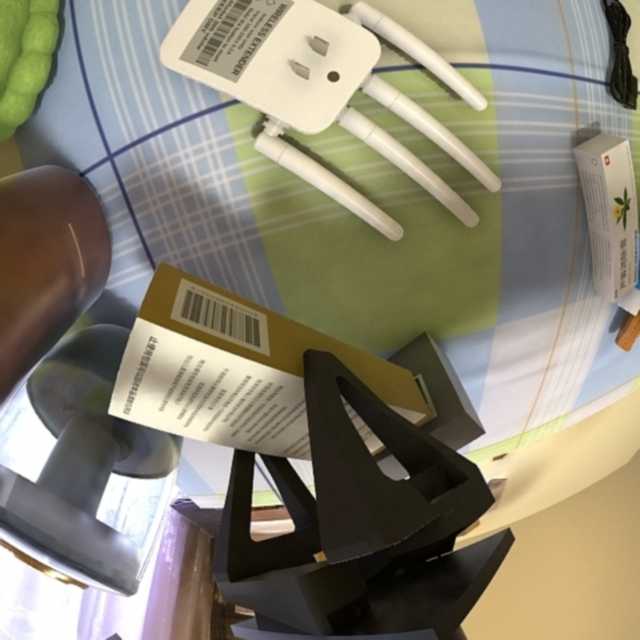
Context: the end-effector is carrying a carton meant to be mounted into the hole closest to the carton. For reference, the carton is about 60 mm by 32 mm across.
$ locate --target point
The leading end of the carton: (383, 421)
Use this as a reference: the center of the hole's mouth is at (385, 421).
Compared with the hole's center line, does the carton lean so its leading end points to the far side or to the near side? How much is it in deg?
Far side, 5°
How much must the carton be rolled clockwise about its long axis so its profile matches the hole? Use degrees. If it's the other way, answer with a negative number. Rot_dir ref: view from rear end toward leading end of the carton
-1
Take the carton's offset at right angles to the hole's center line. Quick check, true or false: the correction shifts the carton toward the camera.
False
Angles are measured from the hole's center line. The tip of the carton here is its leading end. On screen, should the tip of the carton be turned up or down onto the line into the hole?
down
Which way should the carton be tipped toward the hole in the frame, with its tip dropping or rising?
dropping
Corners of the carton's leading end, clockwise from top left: (344, 423), (410, 370), (432, 416), (356, 466)
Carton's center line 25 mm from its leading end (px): (353, 414)
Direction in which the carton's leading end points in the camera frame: [0.78, 0.36, 0.51]
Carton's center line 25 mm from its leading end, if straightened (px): (357, 402)
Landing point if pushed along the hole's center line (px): (390, 426)
